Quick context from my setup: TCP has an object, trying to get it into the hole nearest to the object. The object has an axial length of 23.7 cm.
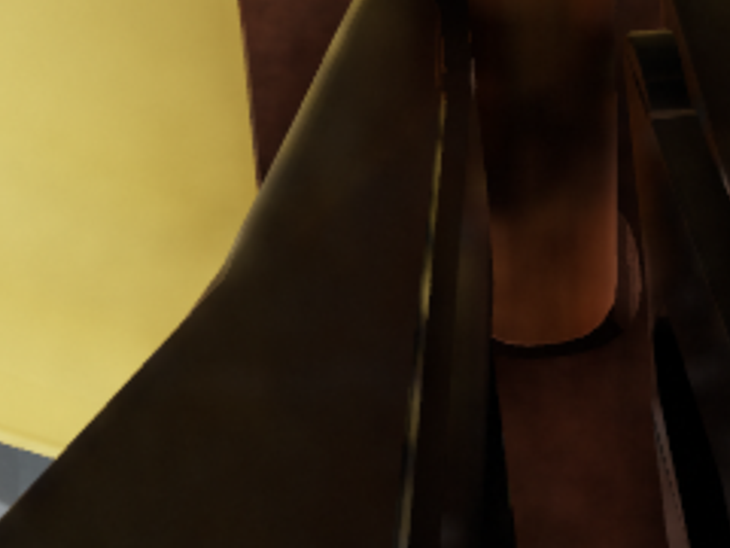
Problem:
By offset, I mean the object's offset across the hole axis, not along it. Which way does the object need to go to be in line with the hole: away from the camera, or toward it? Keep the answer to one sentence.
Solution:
It needs to go away from the camera.
